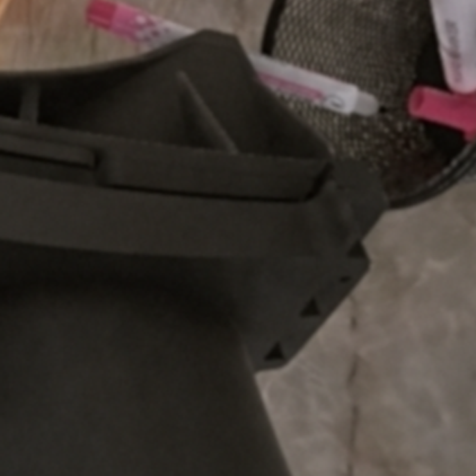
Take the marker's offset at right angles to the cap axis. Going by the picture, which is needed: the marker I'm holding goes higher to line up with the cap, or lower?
higher
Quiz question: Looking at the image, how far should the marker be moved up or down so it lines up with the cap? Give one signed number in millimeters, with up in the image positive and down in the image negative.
+6.5 mm
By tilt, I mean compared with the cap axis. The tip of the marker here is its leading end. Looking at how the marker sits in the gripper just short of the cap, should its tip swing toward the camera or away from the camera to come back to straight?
Its tip should swing 2° away from the camera.
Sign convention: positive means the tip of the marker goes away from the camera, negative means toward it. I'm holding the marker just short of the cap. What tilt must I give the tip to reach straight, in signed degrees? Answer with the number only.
2
